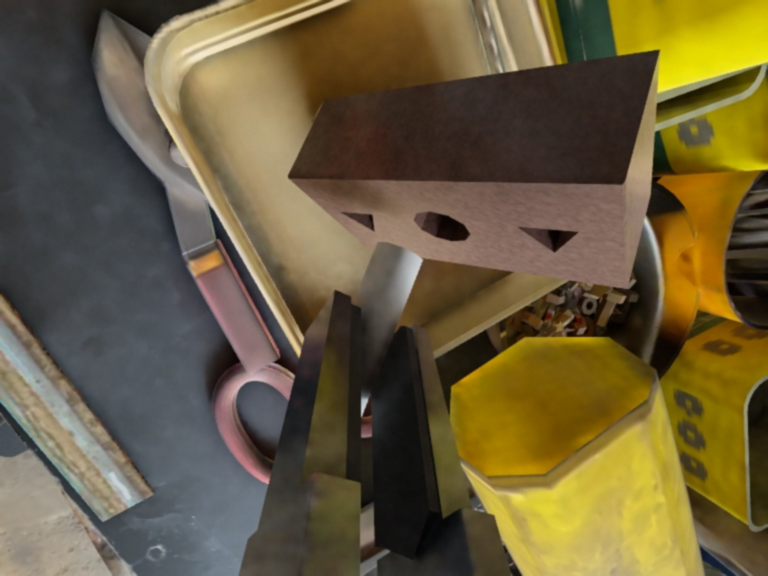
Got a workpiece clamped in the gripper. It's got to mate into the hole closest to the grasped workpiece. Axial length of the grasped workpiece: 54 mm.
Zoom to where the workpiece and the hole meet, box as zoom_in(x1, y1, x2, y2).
zoom_in(330, 130, 580, 380)
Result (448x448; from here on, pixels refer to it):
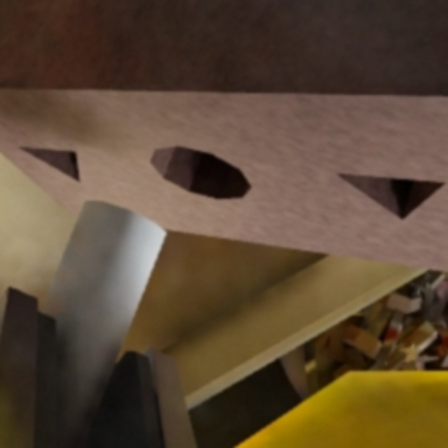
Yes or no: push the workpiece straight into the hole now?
No. Swing the workpiece's back end 5 deg toward the camera, pivoting on its leading end. Move the workpiece 7.5 mm right and 1.2 mm away from the camera. Then push it straight in.
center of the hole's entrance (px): (199, 174)
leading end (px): (124, 219)
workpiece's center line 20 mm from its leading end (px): (70, 355)
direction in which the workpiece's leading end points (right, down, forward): [0.37, -0.92, 0.13]
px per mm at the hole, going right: 7.1
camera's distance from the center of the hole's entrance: 10.2 cm
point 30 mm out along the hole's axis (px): (125, 372)
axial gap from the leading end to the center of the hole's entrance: 10.6 mm
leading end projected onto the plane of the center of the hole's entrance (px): (151, 152)
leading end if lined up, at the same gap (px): (174, 241)
